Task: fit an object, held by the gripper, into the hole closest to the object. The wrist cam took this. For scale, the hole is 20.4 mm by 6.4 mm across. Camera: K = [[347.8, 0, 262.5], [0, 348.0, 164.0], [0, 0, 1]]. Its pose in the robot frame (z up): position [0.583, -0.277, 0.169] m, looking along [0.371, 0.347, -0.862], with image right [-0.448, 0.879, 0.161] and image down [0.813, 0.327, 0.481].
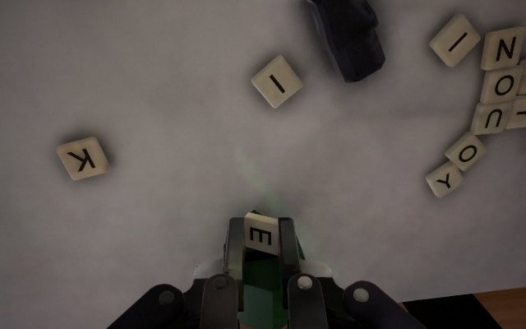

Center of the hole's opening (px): (264, 254)
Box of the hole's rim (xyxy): [243, 247, 285, 262]
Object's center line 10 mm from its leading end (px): (263, 233)
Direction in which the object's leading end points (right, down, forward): [0.01, 0.88, 0.47]
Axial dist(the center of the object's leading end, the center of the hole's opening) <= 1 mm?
No
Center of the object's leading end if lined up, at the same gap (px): (263, 248)
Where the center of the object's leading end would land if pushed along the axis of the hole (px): (264, 255)
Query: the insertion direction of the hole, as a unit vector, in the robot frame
[0.88, 0.48, 0.00]
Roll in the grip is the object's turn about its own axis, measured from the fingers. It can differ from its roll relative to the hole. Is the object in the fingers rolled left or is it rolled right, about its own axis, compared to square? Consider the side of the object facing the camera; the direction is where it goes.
Left
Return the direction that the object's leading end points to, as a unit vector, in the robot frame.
[0.89, 0.46, 0.02]
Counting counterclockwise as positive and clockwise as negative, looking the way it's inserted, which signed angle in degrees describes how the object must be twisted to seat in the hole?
31.7°
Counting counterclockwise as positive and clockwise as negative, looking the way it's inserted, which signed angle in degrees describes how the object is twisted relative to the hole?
-31.7°
